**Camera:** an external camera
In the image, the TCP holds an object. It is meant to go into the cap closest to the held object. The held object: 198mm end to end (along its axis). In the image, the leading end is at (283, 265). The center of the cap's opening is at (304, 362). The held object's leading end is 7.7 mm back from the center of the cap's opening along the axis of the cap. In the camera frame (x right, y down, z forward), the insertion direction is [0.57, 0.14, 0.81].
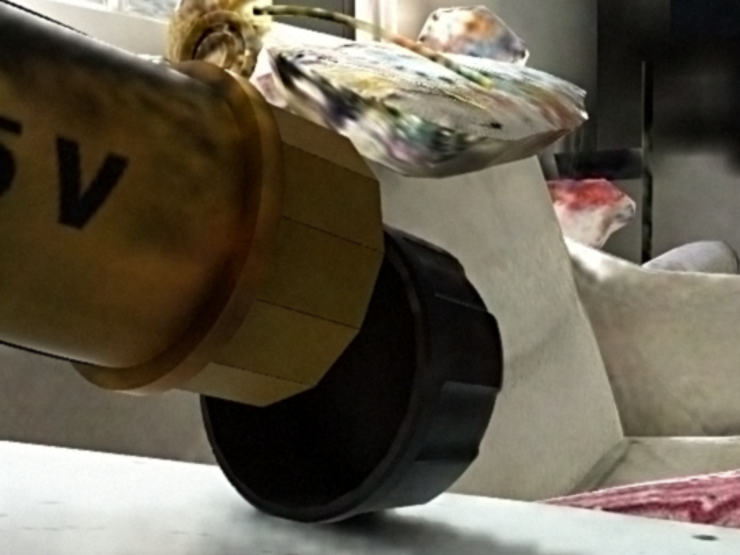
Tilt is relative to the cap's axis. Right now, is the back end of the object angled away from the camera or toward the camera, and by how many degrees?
Away from the camera, 5.5 degrees
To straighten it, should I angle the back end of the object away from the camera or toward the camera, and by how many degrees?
Toward the camera, 5.5 degrees
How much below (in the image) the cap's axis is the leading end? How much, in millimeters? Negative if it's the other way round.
-15.1
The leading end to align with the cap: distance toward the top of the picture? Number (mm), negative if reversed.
-15.1
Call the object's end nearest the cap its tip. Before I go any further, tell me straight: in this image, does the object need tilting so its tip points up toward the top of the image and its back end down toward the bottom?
Yes
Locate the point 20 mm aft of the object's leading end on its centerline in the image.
(182, 232)
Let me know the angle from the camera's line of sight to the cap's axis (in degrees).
44.3
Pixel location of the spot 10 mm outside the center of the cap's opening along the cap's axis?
(260, 356)
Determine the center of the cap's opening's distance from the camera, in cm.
22.3 cm
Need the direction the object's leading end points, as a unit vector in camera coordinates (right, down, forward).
[0.63, 0.23, 0.75]
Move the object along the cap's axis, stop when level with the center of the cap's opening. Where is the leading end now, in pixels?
(316, 272)
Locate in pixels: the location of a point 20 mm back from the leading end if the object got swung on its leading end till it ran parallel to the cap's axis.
(187, 244)
